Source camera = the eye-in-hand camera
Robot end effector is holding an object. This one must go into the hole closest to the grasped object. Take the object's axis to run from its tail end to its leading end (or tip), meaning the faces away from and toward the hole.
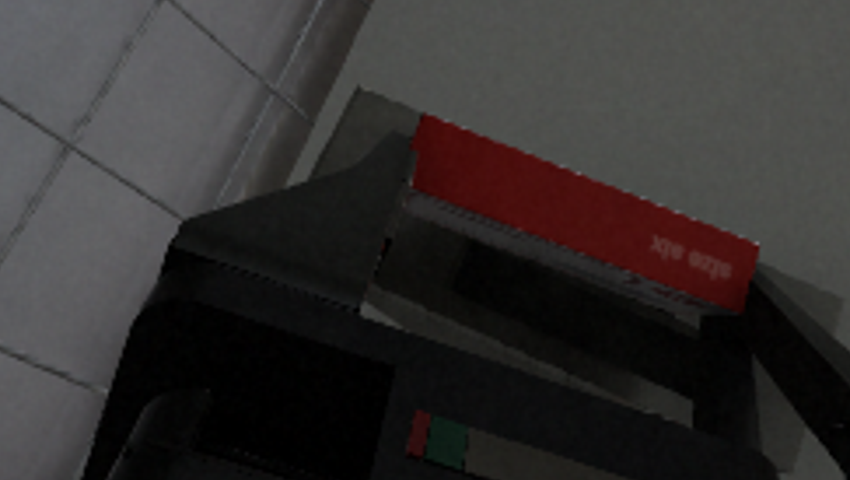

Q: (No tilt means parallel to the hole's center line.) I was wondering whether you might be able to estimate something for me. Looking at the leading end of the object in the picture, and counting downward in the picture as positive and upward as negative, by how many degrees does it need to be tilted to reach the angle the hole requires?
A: +4°
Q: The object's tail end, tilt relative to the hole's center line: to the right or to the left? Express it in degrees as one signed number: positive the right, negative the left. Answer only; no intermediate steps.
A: 10
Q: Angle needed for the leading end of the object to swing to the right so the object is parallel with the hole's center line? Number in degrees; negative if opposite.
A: 10
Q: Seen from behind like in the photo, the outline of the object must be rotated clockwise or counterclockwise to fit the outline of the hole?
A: clockwise
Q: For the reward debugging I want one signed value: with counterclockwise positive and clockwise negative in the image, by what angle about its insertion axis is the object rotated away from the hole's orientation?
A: 4°
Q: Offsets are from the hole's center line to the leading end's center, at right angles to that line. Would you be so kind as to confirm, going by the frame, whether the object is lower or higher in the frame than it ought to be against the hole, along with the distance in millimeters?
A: Higher, 17.7 mm
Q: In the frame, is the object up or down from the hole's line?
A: It's up from the line in the frame.
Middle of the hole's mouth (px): (599, 320)
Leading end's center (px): (541, 229)
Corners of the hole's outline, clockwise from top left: (470, 226), (756, 354), (734, 419), (442, 287)
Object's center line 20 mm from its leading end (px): (563, 222)
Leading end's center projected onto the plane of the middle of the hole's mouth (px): (539, 234)
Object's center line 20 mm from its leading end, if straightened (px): (545, 214)
